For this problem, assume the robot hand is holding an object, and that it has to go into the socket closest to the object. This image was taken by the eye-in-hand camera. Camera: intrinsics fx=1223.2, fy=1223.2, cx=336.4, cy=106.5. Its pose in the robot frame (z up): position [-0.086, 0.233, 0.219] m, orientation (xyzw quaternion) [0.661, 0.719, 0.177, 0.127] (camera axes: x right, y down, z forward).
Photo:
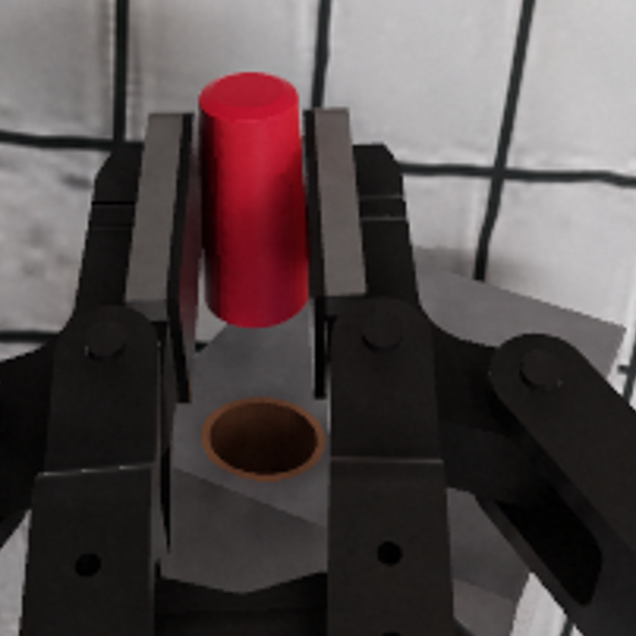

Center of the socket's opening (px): (263, 437)
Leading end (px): (256, 294)
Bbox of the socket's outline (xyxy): [209, 402, 317, 474]
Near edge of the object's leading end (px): (254, 330)
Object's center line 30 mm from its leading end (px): (249, 131)
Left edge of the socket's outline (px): (209, 433)
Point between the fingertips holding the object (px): (251, 187)
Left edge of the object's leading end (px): (203, 294)
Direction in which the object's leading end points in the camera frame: [0.00, 0.86, 0.52]
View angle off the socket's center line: 50 deg
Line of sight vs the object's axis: 50 deg
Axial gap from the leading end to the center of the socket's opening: 23.0 mm
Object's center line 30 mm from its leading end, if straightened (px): (270, 121)
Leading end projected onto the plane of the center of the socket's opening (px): (247, 413)
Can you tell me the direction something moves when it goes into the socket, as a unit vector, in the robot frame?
[1.00, 0.00, 0.00]
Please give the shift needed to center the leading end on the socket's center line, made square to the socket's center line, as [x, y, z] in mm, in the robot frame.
[0.0, 2.7, 5.7]
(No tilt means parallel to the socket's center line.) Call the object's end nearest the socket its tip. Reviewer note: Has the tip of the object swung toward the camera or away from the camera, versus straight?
The tip has swung 6° away from the camera.
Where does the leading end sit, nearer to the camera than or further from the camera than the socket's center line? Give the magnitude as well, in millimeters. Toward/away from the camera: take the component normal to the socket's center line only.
Further, 5.5 mm
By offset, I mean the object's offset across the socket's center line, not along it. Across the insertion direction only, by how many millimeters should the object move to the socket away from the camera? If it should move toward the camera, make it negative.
-5.5 mm
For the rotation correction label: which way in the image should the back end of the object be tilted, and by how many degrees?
Right, 5°
